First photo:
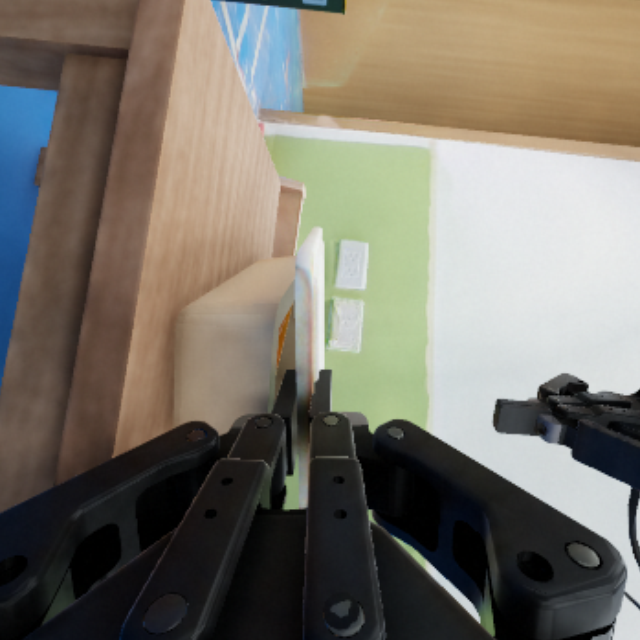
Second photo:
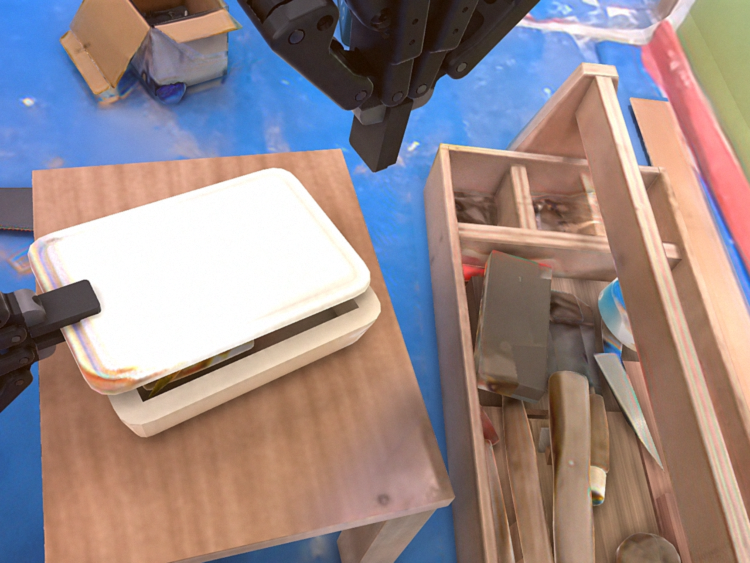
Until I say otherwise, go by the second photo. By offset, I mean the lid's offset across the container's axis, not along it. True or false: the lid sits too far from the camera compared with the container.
True
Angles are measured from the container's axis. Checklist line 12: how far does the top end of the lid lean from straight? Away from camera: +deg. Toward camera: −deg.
6°
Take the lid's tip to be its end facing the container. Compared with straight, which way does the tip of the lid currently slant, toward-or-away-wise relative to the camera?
Toward the camera
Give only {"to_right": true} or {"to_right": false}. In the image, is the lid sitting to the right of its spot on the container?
{"to_right": false}
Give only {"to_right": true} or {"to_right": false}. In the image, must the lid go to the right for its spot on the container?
{"to_right": true}
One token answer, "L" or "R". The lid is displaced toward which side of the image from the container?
L
